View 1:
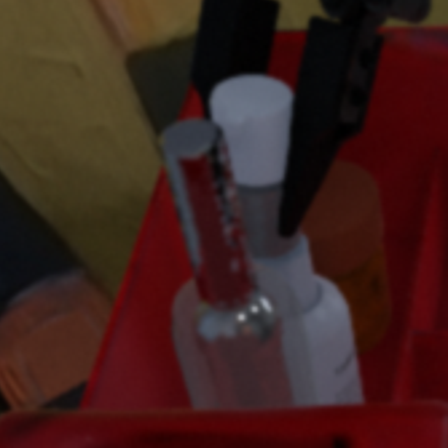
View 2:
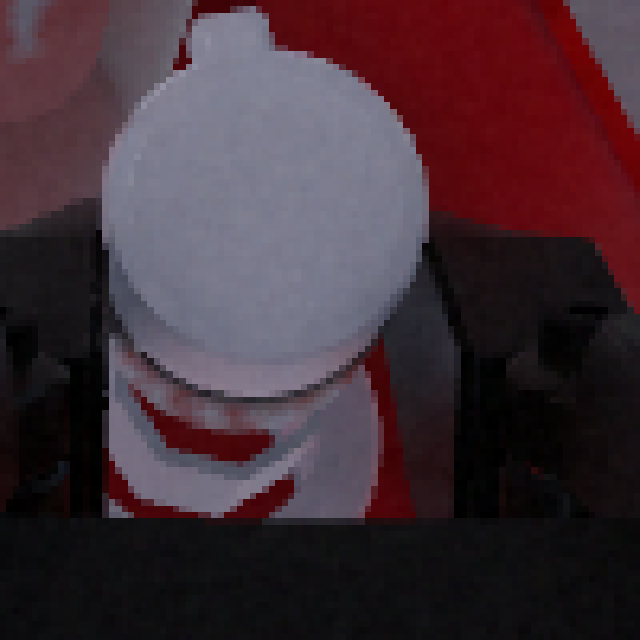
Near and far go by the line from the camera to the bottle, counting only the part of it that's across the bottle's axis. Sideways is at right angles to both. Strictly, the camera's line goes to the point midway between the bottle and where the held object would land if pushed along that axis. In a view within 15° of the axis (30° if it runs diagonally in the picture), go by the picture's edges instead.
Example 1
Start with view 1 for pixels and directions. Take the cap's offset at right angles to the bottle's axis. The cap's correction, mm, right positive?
4.1 mm
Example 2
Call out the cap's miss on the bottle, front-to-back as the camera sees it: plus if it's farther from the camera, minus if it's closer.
-3.8 mm
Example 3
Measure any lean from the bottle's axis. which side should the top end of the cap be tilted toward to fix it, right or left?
left
